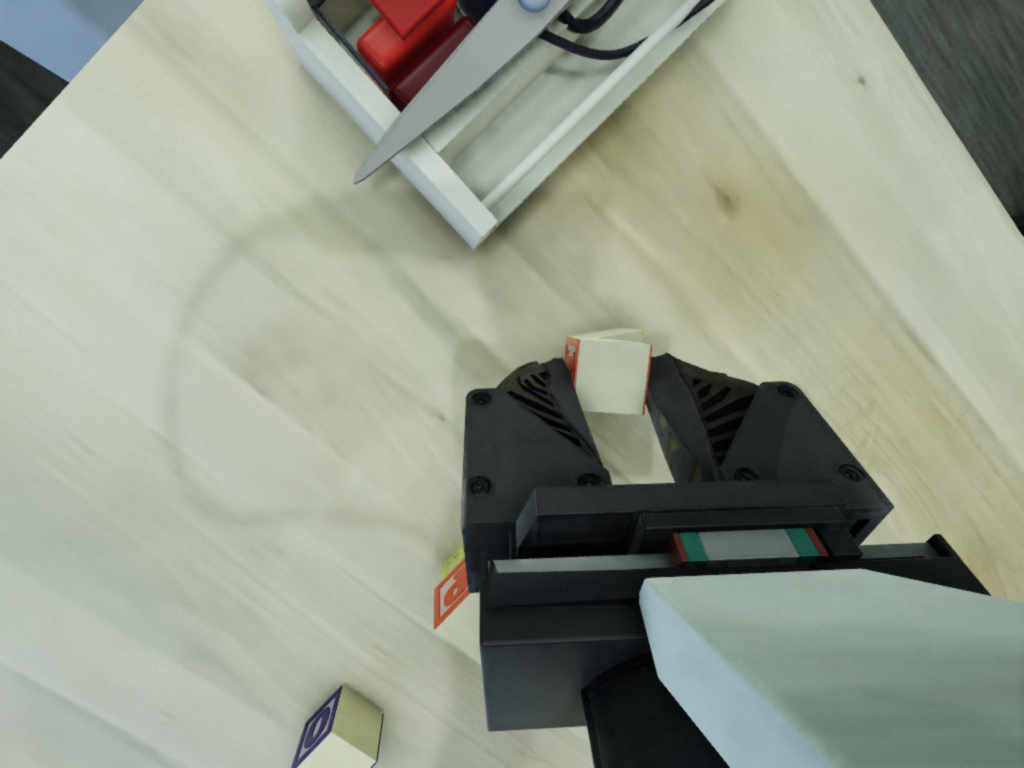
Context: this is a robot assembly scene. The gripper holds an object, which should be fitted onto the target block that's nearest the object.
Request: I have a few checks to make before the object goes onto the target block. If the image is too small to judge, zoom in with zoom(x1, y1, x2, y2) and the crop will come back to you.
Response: zoom(480, 290, 690, 500)
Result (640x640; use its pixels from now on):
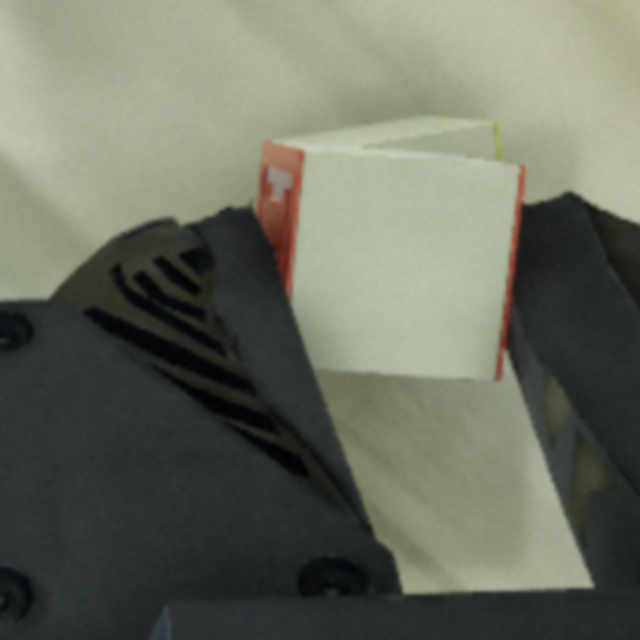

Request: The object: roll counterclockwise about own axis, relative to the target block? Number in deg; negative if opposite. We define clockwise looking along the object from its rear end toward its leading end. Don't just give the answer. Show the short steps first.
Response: Across its leading end, its midline runs from (342, 336) to (361, 147)
Matched to the target block, that would run from (363, 335) to (339, 148)
So it's rolled about 13° clockwise
So: -13

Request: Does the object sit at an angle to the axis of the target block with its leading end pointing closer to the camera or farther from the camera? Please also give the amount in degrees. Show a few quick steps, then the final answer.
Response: If it were straight, the object would be seen about 21° from end-on
It's seen about 15° from end-on
Its rear end leans 21 - 15 = 6° closer to the camera, so its leading end points farther from the camera
So: Farther, 6°

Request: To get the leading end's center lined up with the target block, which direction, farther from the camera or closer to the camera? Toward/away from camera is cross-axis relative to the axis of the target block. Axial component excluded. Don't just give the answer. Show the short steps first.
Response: Leading end at (351, 243), target block at (417, 229)
Gap along the axis ≈ 2.8 mm
Pushed straight on, it lands at (345, 240)
Its miss has a component of 63.7 px closer to the camera
Scale that way ≈ 6.13 px/mm
Offset = 63.7 / 6.13 = 10.4 mm
So: Farther

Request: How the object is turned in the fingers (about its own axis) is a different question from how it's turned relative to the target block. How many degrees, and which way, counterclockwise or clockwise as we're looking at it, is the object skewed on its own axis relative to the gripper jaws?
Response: 5 degrees clockwise

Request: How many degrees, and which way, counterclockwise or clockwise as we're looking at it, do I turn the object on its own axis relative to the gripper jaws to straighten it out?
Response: 5 degrees counterclockwise
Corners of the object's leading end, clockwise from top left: (262, 140), (459, 155), (438, 343), (244, 330)
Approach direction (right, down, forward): [-0.16, -0.16, 0.98]
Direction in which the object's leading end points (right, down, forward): [-0.05, -0.14, 0.99]
